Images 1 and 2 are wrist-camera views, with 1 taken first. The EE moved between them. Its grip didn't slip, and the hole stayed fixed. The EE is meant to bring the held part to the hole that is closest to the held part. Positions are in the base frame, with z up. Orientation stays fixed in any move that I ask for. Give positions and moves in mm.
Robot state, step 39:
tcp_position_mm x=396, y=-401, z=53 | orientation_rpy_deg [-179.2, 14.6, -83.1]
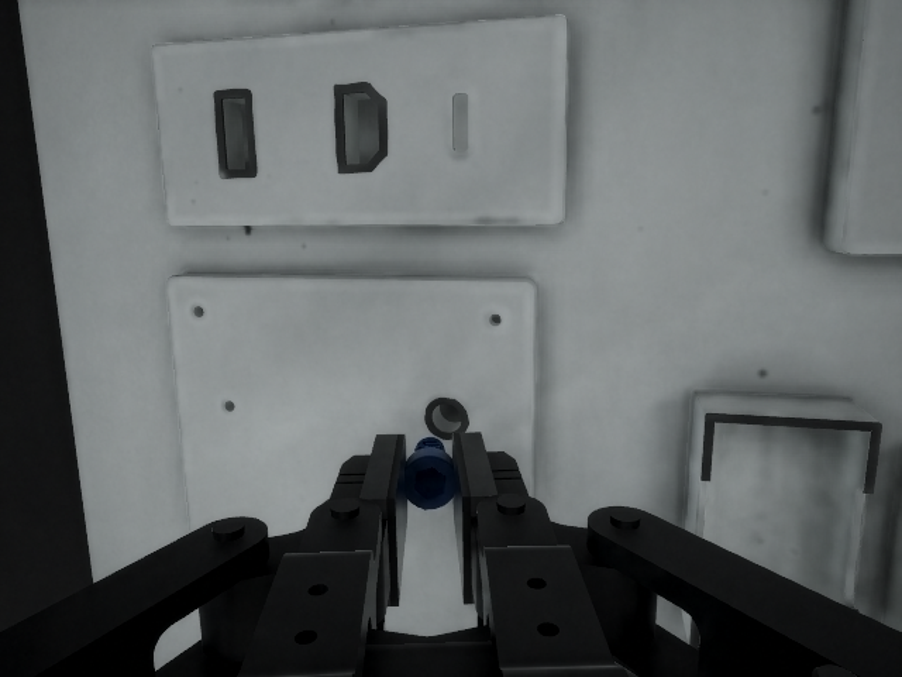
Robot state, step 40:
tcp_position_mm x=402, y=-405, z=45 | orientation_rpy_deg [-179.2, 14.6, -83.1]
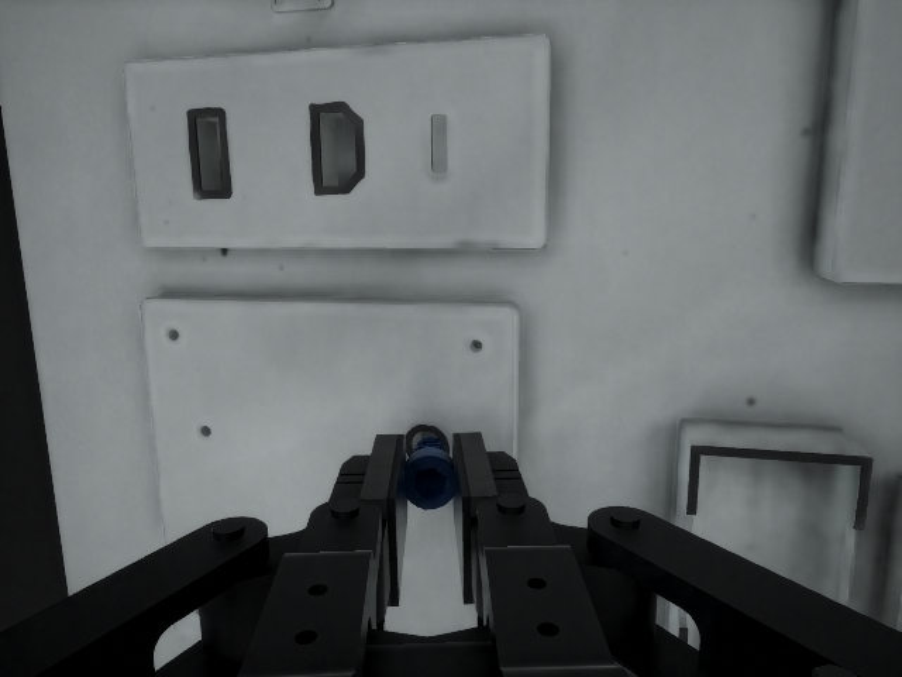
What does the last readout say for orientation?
[-179.2, 14.6, -83.1]
